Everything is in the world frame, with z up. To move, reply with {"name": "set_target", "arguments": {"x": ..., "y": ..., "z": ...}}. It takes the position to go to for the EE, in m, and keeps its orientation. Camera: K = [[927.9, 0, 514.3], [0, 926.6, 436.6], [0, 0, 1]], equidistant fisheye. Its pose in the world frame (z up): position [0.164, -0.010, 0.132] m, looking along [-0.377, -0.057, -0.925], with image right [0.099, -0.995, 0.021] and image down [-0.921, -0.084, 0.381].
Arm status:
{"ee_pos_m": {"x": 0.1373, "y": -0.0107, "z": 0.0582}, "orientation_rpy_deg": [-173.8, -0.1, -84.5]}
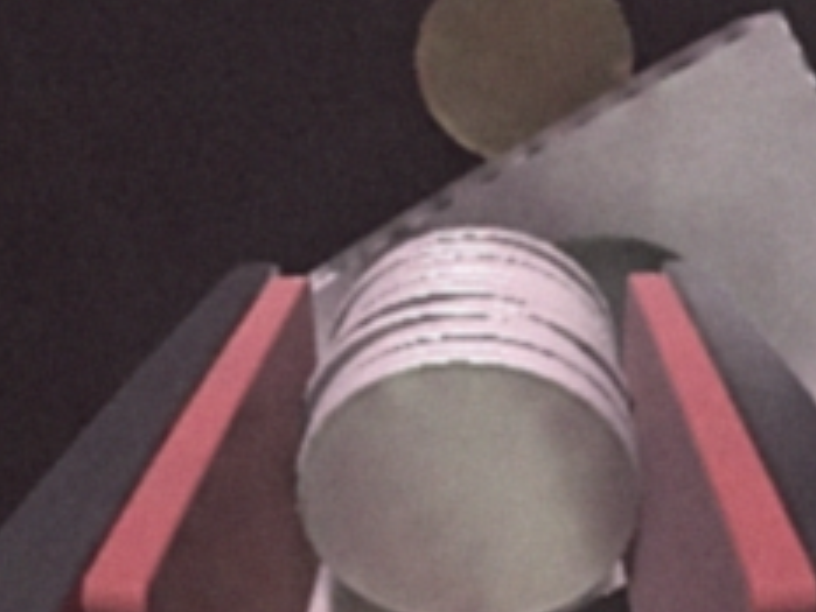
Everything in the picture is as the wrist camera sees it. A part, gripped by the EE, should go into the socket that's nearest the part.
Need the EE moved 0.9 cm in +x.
{"name": "set_target", "arguments": {"x": 0.1463, "y": -0.0107, "z": 0.0582}}

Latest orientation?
[-173.8, -0.1, -84.5]

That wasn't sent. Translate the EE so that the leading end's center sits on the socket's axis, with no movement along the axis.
{"name": "set_target", "arguments": {"x": 0.1347, "y": -0.0237, "z": 0.0582}}
